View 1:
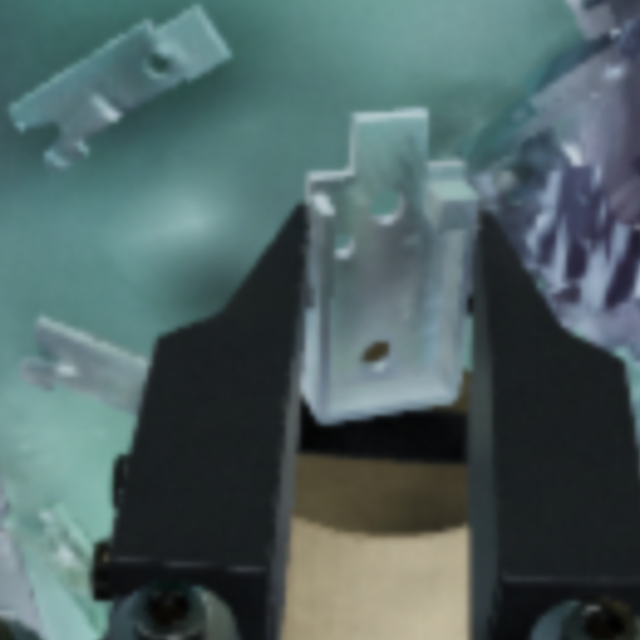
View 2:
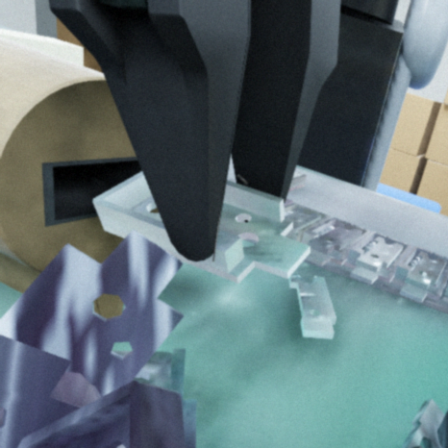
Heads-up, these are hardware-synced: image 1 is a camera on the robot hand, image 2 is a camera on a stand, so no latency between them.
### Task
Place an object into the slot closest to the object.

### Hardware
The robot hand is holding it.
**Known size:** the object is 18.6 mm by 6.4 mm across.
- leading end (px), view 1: (380, 399)
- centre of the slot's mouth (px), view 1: (380, 433)
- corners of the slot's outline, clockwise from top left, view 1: (296, 404), (466, 416), (469, 462), (290, 449)
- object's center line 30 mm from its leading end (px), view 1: (394, 186)
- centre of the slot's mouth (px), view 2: (109, 187)
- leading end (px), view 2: (134, 192)
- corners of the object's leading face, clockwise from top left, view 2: (89, 200), (163, 158), (170, 184), (101, 229)
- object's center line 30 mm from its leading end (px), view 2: (262, 238)
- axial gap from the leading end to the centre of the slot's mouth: 6.0 mm
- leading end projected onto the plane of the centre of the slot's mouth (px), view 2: (111, 182)
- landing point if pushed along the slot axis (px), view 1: (376, 436)
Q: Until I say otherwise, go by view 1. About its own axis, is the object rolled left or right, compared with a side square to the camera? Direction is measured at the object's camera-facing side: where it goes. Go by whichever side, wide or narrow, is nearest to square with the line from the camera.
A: right
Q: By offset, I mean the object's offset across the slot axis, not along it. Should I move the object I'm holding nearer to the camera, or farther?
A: I should move it farther.
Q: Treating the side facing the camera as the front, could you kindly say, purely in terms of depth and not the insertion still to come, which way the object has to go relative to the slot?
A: Toward the back
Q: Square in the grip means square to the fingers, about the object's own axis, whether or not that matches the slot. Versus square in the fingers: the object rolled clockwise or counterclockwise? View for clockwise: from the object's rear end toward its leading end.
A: counterclockwise
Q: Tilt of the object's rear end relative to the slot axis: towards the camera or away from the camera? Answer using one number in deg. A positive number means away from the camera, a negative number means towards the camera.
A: -2.4
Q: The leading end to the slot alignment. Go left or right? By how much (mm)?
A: right, 0.5 mm
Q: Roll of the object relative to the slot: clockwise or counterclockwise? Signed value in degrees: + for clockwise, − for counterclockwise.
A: -20.4
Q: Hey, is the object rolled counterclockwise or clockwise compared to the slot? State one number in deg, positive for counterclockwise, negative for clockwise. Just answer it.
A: 20.4
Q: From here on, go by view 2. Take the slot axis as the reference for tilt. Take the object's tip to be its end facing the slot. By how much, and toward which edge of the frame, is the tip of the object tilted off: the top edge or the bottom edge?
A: 2.6° toward the bottom edge
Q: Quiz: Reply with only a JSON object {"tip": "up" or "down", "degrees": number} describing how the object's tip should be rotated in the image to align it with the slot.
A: {"tip": "up", "degrees": 2.6}
